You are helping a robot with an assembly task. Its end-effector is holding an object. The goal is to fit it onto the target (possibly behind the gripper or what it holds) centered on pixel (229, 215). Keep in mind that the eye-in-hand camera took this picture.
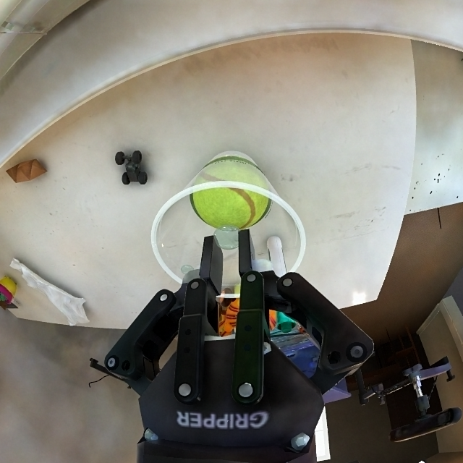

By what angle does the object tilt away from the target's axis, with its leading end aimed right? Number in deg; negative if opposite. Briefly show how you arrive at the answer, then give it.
Leading end at (228, 234)
10 mm back along its center line: (227, 244)
If it were straight, that would be at (227, 244)
The difference has a component of 0.2 px right
At about 1.52 px/mm, that's 0.2 / 1.52 = 0.1 mm
Its rear end leans asin(0.1 / 10) = 1° that way, so its leading end points left
=> -1
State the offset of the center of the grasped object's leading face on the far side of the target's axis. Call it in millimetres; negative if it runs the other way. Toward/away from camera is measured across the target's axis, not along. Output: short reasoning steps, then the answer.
Leading end at (228, 234), target at (229, 215)
Gap along the axis ≈ 17.8 mm
Pushed straight on, it lands at (229, 219)
Its miss has a component of 4.3 px away from the camera
Scale that way ≈ 1.09 px/mm
Offset = 4.3 / 1.09 = 3.9 mm
=> 3.9
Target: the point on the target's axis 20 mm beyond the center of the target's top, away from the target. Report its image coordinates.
(228, 232)
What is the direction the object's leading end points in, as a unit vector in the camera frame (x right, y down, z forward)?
[0.02, -0.65, 0.76]
